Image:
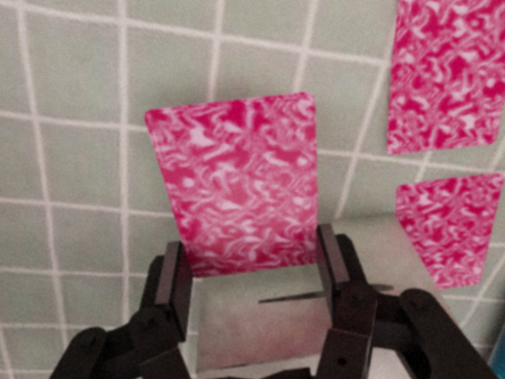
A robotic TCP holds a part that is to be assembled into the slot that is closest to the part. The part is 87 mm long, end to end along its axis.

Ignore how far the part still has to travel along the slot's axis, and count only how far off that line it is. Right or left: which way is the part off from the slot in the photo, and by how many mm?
Left, 30.9 mm

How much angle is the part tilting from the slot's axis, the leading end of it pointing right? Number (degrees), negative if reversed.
-1

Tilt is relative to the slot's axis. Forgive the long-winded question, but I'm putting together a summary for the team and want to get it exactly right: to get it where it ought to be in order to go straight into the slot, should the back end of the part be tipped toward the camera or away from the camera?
Away

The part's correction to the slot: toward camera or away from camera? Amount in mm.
Toward camera, 5.7 mm.

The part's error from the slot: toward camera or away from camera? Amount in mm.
Away from camera, 5.7 mm.

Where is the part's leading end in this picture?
[255, 271]

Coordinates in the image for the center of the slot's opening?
[325, 292]

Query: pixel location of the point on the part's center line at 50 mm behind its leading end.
[242, 187]

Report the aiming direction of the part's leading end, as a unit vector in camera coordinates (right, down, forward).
[0.07, 0.75, 0.65]

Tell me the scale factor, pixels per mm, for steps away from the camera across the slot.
1.7

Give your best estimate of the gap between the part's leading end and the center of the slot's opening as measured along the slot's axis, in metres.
0.0117 m

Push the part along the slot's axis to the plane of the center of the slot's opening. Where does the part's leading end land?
[258, 289]

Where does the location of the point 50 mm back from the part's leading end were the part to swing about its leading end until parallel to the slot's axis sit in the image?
[241, 178]
